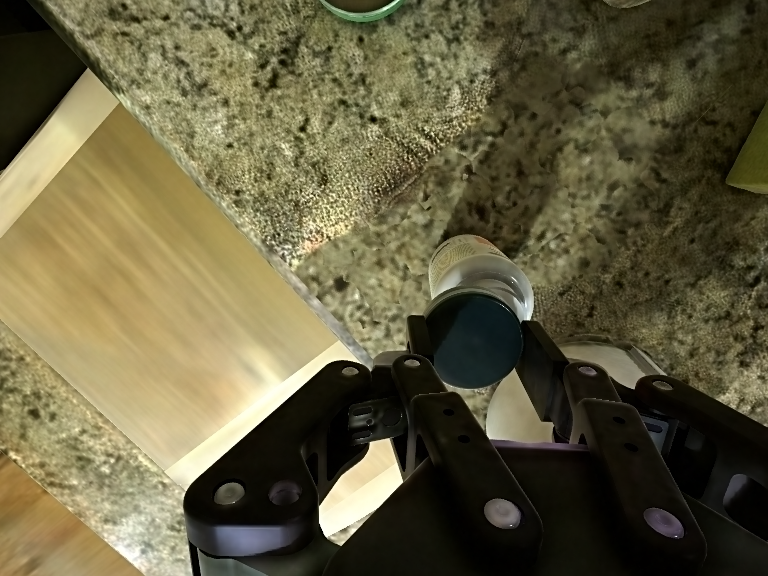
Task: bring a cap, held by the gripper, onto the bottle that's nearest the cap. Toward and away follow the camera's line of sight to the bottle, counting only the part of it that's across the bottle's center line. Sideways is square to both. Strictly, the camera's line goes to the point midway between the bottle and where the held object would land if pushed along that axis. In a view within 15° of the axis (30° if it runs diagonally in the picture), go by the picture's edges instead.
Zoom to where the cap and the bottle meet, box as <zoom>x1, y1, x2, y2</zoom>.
<zoom>360, 240, 570, 450</zoom>
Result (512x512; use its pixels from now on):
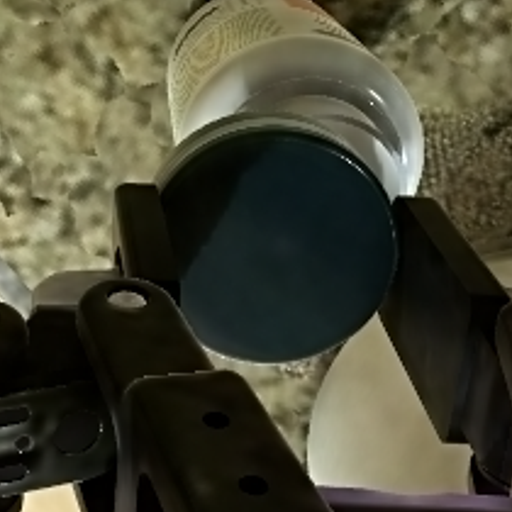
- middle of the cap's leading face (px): (260, 223)
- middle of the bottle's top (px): (320, 195)
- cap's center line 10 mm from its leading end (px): (269, 246)
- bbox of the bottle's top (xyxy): [234, 113, 407, 274]
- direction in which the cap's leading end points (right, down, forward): [0.05, -0.27, 0.96]
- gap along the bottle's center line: 1.84 cm
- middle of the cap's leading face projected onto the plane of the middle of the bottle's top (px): (248, 187)
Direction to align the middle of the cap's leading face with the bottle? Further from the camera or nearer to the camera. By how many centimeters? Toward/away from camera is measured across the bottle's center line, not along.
further, 0.67 cm
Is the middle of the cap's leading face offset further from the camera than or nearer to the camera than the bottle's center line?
nearer
